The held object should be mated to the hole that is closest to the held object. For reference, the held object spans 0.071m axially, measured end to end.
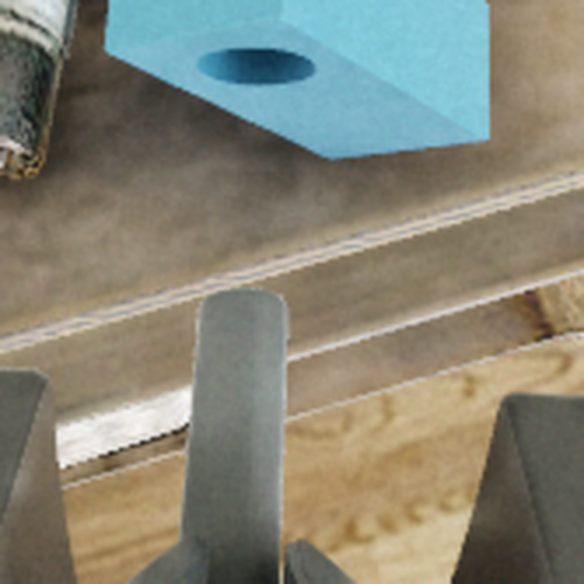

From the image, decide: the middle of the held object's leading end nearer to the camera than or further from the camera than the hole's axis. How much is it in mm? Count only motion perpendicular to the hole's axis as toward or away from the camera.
6.7 mm further
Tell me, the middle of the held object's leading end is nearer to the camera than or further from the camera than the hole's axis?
further
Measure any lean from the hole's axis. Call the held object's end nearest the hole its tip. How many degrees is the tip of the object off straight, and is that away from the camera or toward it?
9.7°, away from the camera
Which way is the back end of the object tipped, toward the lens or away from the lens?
Toward the lens
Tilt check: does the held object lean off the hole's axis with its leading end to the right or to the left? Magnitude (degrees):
0.3° left
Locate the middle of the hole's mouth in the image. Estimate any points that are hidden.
x=255, y=67
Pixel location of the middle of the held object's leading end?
x=244, y=296
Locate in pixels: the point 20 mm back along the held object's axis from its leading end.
x=234, y=460
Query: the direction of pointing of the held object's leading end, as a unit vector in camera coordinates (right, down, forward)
[0.05, -0.83, 0.55]
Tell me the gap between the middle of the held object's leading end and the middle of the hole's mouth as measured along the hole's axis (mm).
28.2
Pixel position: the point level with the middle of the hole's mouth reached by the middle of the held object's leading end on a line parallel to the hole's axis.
x=257, y=83
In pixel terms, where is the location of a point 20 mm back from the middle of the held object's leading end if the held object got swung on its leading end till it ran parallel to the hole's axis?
x=233, y=464
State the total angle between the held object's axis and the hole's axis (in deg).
9.7
